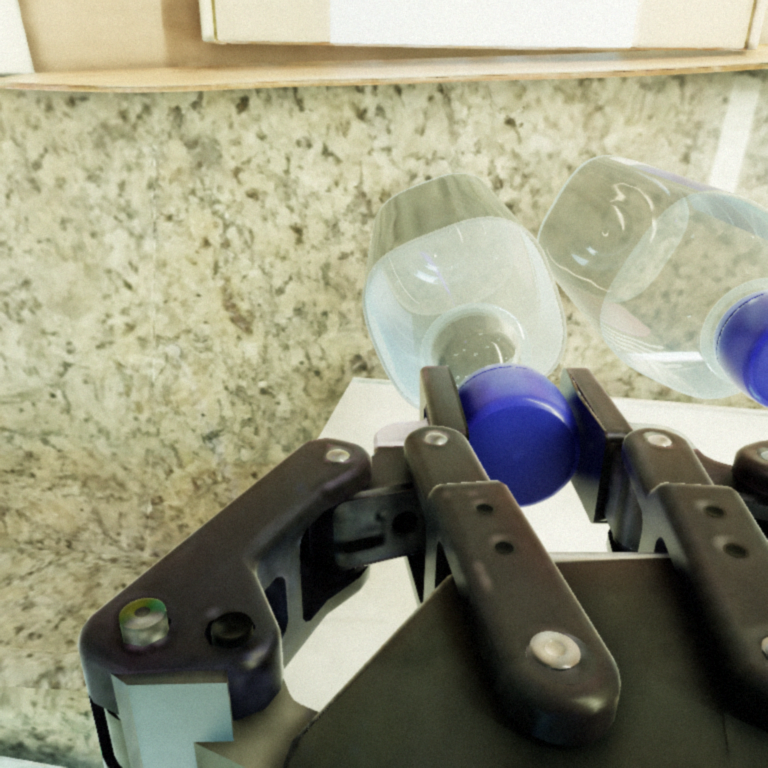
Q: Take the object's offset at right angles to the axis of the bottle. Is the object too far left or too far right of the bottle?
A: right

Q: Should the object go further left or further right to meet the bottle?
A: left

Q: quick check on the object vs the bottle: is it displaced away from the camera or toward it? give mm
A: away from the camera, 2 mm

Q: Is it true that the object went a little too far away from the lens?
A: Yes
